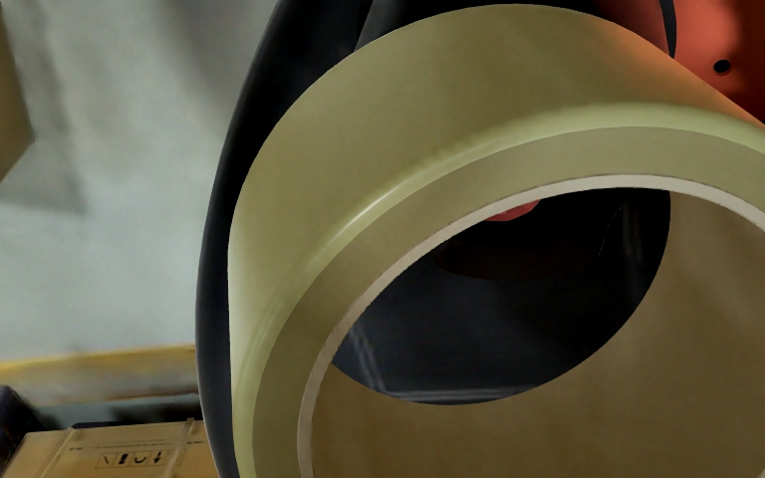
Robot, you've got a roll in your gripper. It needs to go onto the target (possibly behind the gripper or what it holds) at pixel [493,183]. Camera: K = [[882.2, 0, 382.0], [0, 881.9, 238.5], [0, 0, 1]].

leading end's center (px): (483, 252)
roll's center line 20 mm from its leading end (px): (513, 310)
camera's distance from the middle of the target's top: 19.1 cm
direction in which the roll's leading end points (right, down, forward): [-0.17, -0.50, 0.85]
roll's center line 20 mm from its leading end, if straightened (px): (475, 326)
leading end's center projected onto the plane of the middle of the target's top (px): (491, 182)
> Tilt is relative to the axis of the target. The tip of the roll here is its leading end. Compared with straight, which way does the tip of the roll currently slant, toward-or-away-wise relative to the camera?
Away from the camera
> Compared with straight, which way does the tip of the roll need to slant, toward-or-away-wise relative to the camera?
Toward the camera
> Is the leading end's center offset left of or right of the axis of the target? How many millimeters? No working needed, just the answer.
0.4 mm left
